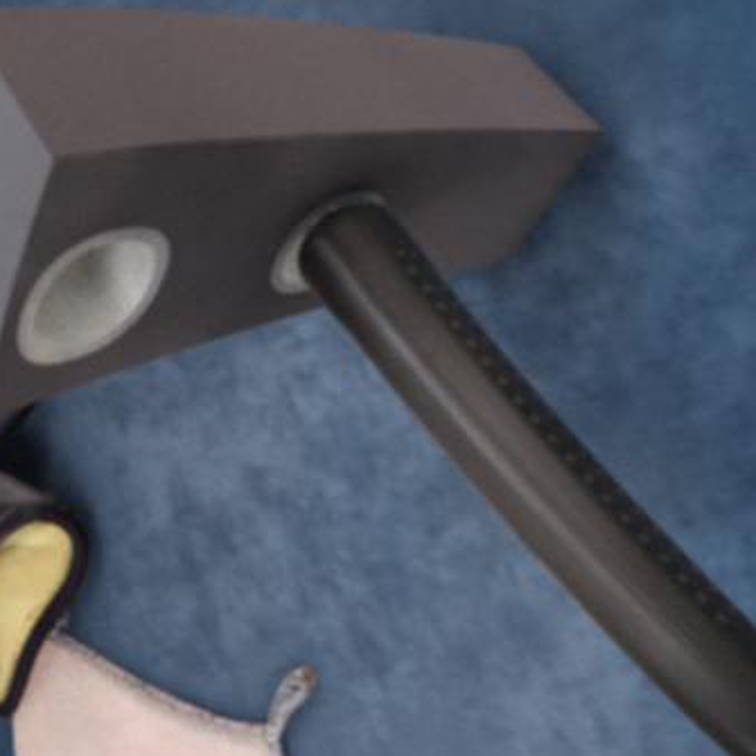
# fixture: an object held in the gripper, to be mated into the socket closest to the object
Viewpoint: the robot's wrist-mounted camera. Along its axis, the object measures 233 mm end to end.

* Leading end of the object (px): (341, 234)
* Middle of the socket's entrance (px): (328, 242)
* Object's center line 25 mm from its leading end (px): (412, 325)
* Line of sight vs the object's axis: 58°
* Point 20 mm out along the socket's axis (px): (388, 308)
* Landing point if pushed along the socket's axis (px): (326, 216)
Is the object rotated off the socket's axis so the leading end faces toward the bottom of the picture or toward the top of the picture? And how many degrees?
4° up
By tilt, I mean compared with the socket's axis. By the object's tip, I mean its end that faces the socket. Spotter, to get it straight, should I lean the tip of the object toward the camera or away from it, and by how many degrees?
Toward the camera, 5°
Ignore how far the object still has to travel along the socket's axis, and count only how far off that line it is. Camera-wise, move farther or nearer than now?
Farther
